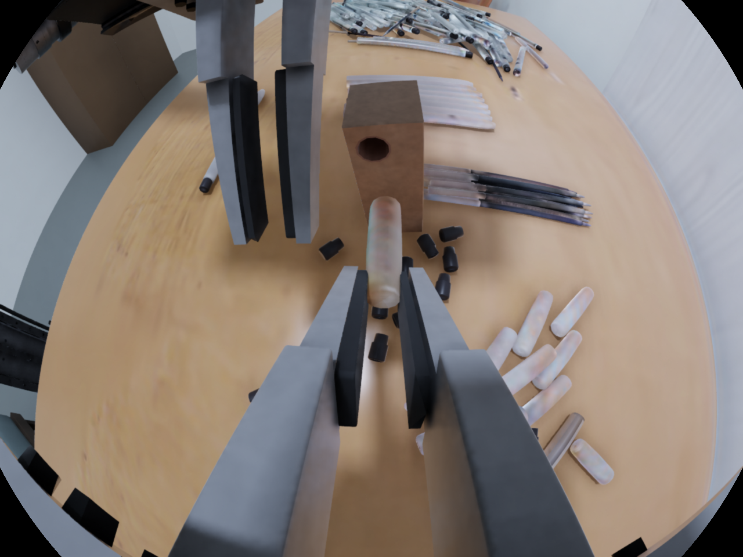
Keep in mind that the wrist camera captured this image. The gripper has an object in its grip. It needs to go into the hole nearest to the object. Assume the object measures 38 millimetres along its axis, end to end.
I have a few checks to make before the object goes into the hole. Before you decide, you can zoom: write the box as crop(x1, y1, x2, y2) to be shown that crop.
crop(270, 90, 510, 330)
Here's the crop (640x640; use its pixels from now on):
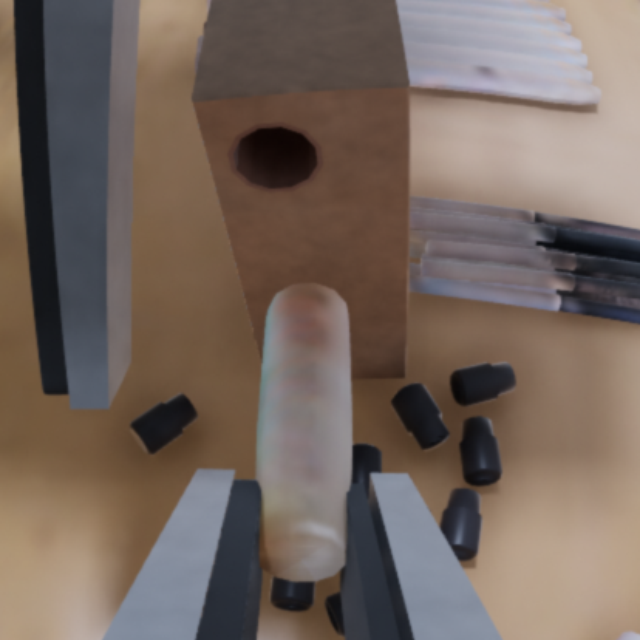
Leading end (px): [308, 308]
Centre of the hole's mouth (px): [275, 158]
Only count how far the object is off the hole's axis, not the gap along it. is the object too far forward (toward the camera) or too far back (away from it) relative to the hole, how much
too far back, 3.6 mm
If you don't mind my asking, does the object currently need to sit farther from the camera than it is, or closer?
closer
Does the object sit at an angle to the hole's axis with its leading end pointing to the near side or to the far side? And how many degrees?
12° to the far side
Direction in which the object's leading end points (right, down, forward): [0.05, -0.81, 0.58]
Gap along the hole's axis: 0.0257 m
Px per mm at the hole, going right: 6.8
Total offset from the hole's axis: 0.0063 m
